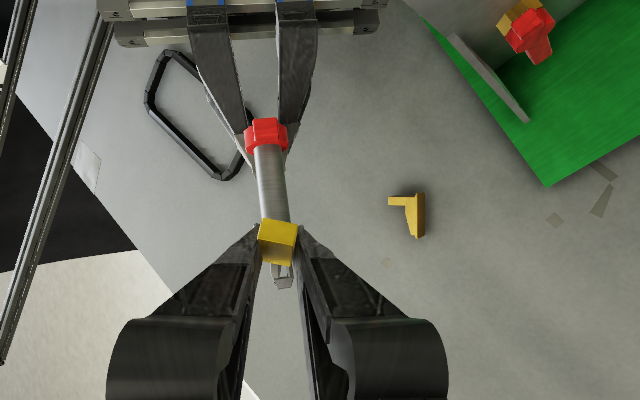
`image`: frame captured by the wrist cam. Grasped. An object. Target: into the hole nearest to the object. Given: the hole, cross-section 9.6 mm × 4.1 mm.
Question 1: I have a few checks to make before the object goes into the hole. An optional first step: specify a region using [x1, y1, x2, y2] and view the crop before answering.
[220, 230, 320, 330]
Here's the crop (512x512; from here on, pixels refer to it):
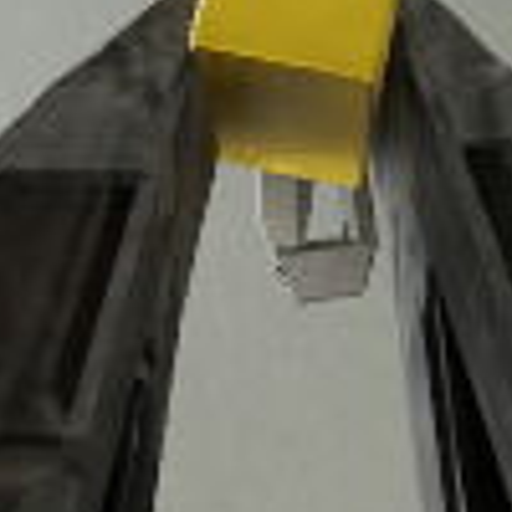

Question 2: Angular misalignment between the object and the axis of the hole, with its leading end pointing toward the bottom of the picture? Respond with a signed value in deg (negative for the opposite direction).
13

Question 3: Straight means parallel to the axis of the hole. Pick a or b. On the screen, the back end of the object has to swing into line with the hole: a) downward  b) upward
a

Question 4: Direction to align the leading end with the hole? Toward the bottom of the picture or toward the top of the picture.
up

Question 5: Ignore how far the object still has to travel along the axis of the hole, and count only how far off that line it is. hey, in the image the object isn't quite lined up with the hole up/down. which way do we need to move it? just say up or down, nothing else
up

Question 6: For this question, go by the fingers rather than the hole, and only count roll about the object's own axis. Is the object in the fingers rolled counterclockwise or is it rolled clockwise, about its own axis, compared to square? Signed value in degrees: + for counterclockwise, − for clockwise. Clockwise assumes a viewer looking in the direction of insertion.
-11

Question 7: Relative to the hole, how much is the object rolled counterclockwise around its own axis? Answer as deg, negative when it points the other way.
-19
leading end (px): (286, 223)
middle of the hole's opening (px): (316, 181)
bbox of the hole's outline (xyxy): [282, 119, 351, 245]
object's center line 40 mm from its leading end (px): (294, 51)
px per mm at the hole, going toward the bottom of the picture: 11.9
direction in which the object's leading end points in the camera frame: [-0.10, 0.44, 0.89]

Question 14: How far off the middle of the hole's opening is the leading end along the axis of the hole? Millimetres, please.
Hard to tell from nearly end-on: about 0 to 16 mm. A side view would help.
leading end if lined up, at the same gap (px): (317, 178)
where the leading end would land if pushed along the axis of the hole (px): (286, 226)
